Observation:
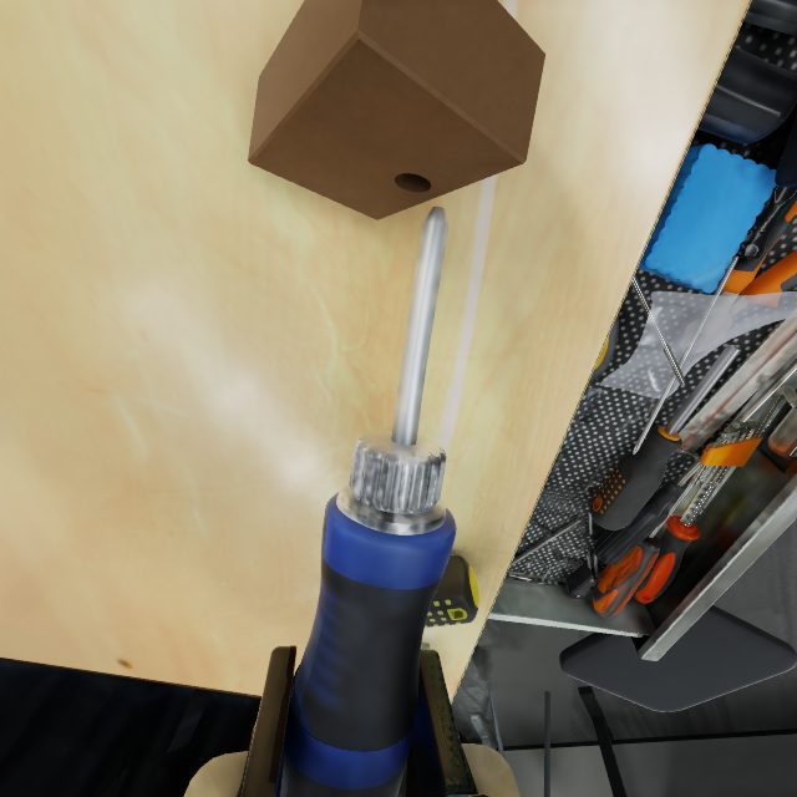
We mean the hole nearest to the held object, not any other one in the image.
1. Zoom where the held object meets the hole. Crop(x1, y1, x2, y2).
crop(310, 140, 550, 380)
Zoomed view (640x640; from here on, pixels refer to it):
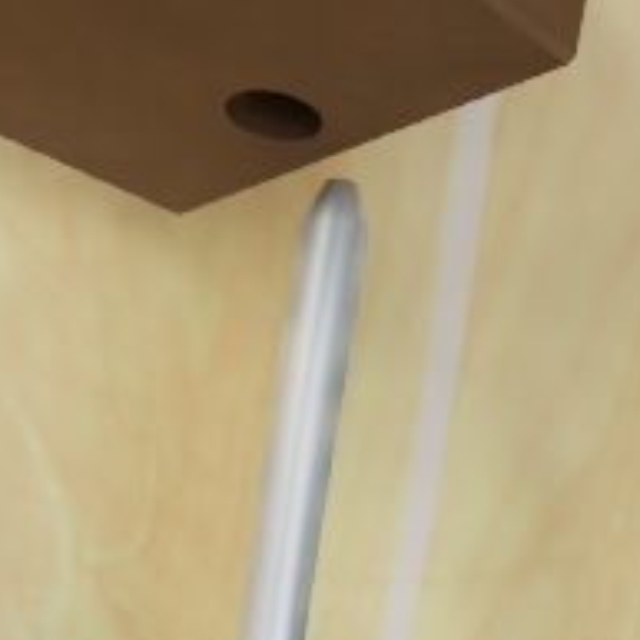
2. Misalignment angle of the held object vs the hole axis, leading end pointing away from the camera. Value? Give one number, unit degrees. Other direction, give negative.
-4
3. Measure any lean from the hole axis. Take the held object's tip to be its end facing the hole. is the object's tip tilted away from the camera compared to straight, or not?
no
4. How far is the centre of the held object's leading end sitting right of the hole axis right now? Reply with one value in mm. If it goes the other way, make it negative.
+7.0
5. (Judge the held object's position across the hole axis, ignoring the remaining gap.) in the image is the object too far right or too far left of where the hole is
too far right
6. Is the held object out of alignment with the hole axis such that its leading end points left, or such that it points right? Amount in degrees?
0 degrees
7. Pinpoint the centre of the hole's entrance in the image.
[273, 116]
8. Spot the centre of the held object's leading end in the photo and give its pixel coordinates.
[342, 184]
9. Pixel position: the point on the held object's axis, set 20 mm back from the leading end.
[302, 412]
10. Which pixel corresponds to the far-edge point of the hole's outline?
[271, 139]
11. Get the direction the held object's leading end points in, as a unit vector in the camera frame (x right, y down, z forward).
[0.17, -0.98, -0.14]
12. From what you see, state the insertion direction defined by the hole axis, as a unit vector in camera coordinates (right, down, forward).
[0.17, -0.98, -0.07]
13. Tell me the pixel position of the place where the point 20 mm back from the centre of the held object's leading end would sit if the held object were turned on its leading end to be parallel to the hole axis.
[304, 410]
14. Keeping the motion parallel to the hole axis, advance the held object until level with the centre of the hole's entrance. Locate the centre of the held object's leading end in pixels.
[352, 129]
